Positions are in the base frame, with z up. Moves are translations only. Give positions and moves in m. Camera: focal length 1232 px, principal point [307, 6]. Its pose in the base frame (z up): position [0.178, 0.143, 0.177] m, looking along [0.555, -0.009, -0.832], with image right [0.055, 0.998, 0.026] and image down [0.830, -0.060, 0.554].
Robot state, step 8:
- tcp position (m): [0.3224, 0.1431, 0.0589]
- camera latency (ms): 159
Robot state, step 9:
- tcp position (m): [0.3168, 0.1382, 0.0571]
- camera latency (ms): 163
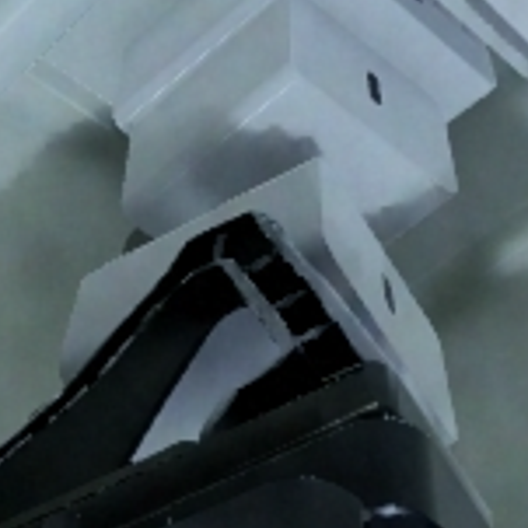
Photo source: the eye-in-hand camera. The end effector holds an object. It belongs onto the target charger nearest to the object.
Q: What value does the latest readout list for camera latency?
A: 163 ms
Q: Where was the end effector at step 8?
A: [0.3224, 0.1431, 0.0589]
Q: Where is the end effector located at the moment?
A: [0.3168, 0.1382, 0.0571]
